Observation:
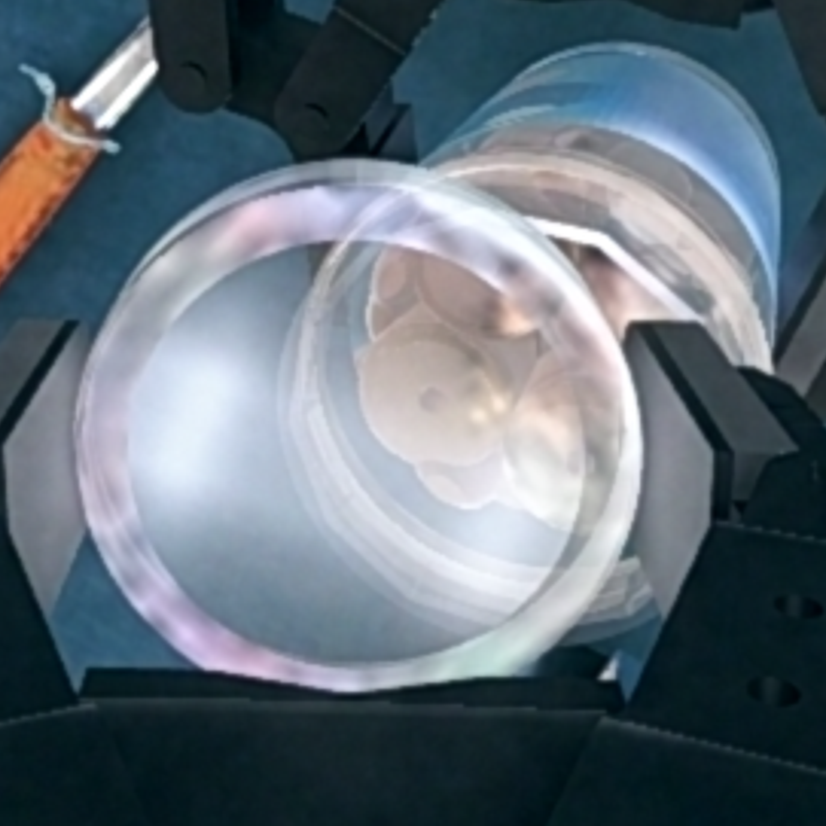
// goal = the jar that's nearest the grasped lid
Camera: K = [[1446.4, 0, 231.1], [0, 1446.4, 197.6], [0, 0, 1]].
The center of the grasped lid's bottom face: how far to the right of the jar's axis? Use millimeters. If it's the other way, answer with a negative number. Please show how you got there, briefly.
Leading end at [353, 420], jar at [494, 428]
Gap along the axis ≈ 11.1 mm
Pushed straight on, it lands at [380, 384]
Its miss has a component of 116.1 px left
Scale that way ≈ 9.0 px/mm
Offset = 116.1 / 9.0 = 12.9 mm
=> -12.9
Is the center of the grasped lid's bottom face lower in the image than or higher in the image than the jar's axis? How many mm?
Higher, 3.4 mm
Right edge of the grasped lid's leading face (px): [623, 433]
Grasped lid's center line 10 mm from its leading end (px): [351, 456]
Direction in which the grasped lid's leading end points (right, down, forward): [0.10, -0.20, 0.97]
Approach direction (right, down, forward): [0.35, -0.22, 0.91]
